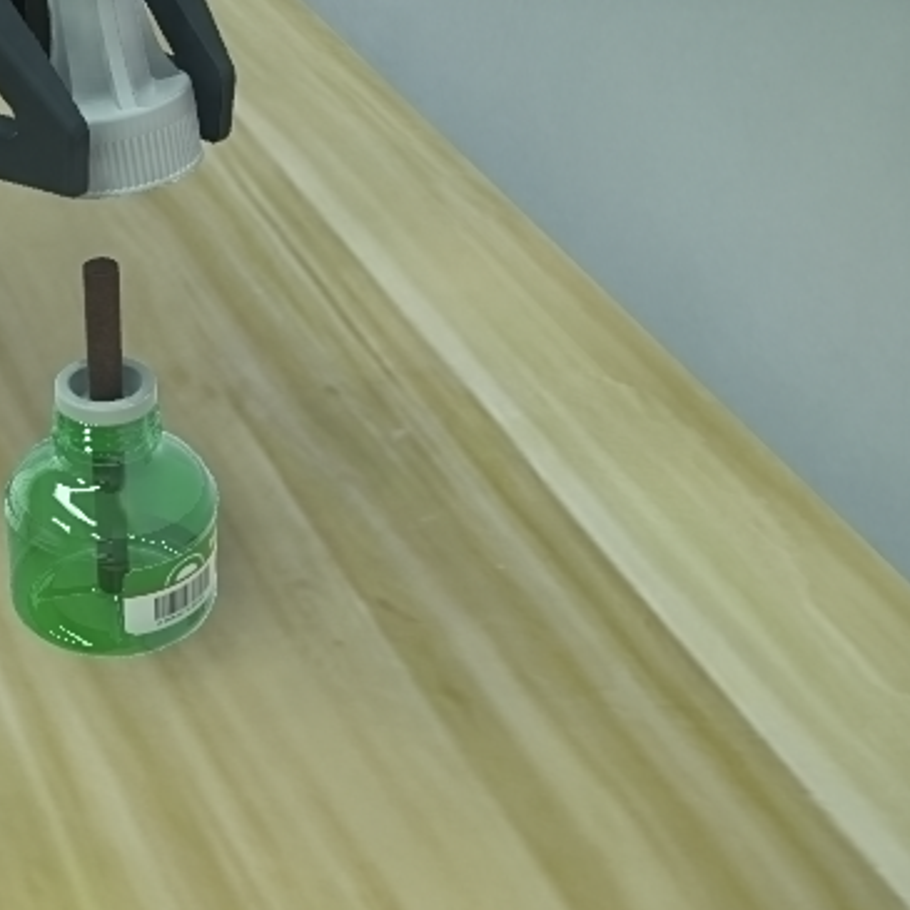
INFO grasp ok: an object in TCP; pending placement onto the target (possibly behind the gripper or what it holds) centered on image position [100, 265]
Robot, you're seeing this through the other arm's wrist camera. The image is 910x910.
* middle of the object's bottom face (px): (124, 168)
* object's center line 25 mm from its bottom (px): (99, 26)
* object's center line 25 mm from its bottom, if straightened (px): (120, 30)
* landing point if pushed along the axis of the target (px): (127, 286)

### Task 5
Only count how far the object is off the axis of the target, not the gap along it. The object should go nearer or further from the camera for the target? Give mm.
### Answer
Further, 8.7 mm.

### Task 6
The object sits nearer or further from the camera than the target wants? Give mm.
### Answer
Nearer, 8.7 mm.

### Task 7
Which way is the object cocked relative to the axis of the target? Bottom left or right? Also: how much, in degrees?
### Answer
right, 8°

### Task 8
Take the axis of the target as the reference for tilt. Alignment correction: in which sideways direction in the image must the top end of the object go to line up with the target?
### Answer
Right

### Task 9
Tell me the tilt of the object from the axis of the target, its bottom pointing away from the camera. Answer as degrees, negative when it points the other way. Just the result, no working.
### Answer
-7

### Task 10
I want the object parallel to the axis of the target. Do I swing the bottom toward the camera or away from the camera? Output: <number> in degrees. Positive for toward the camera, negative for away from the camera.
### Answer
-7
